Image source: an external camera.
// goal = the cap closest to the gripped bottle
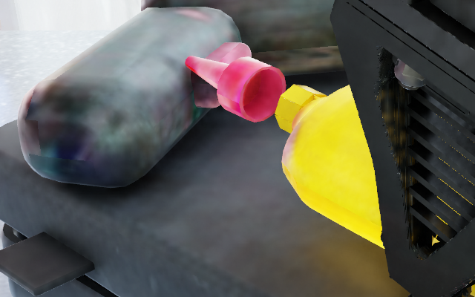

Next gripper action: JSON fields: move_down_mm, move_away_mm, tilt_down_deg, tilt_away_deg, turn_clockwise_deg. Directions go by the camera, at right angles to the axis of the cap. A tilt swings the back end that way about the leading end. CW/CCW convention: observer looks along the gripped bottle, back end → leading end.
{"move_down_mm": 0.7, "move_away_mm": 0.1, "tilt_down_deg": 0, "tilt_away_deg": -1, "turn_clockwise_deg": 0}
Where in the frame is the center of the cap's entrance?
[262, 94]
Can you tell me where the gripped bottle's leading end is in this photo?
[293, 107]
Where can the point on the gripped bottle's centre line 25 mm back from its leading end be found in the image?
[350, 135]
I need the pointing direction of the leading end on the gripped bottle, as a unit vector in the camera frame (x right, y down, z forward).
[-0.63, -0.35, 0.69]
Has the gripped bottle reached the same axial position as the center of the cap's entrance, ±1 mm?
No
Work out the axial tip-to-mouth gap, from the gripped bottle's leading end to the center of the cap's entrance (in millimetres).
15 mm
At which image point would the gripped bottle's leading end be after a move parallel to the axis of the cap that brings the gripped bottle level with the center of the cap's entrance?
[263, 92]
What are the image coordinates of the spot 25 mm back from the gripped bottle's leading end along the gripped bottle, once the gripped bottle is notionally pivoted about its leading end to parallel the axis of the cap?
[350, 134]
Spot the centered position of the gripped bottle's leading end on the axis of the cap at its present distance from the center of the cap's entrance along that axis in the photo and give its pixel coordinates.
[292, 109]
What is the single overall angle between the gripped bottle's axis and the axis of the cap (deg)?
1°
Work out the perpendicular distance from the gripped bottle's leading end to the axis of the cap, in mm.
1 mm
